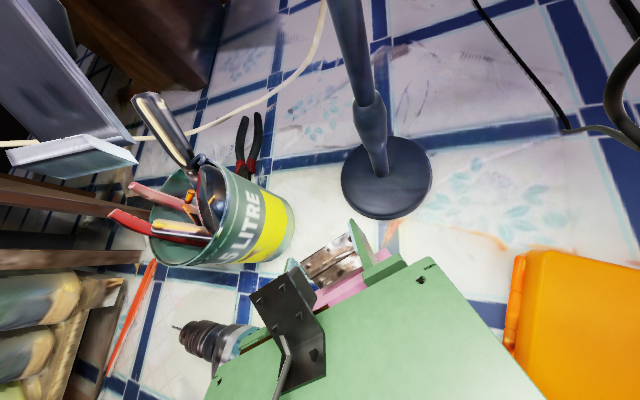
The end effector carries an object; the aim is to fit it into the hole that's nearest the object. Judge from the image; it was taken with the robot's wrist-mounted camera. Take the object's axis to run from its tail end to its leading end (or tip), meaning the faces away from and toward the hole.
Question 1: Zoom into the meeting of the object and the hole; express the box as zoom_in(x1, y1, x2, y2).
zoom_in(280, 220, 390, 330)
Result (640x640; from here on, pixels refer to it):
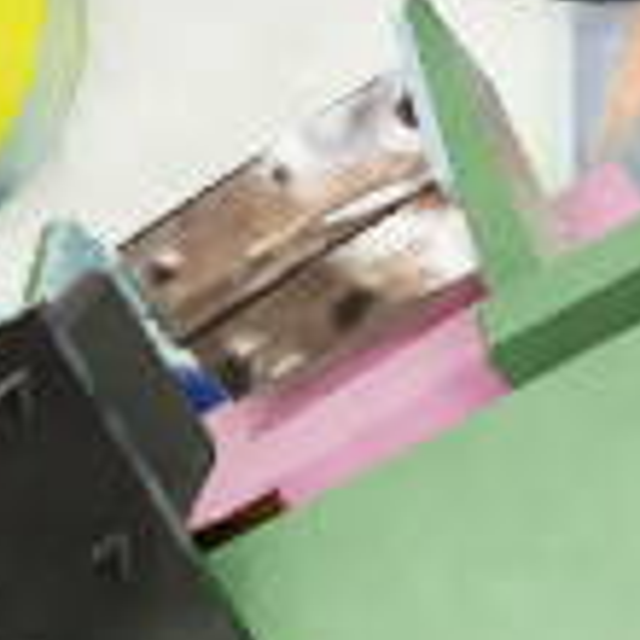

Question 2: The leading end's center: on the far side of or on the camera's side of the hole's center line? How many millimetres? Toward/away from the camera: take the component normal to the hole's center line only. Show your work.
Leading end at [388, 318], hole at [405, 338]
Gap along the axis ≈ 9.5 mm
Pushed straight in, it lands at [417, 356]
Its miss has a component of 22.1 px towards the camera
Scale that way ≈ 2.87 px/mm
Offset = 22.1 / 2.87 = 7.7 mm
Final answer: 7.7 mm to the camera's side

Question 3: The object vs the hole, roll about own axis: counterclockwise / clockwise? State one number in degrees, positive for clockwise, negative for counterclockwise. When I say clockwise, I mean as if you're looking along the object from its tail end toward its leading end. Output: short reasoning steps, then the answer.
Across its leading end, its midline runs from [233, 403] to [555, 225]
Matched to the hole, that would run from [232, 412] to [552, 218]
So it's rolled about 4° clockwise
Final answer: 4

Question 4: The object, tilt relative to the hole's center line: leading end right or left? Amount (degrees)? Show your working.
Leading end at [388, 318]
30 mm back along its center line: [294, 189]
If it were straight, that would be at [292, 193]
The difference has a component of 4.0 px right
At about 5.58 px/mm, that's 4.0 / 5.58 = 0.7 mm
Its tail end leans asin(0.7 / 30) = 1° that way, so its leading end points left
Final answer: 1 degree left
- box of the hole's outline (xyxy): [248, 238, 572, 436]
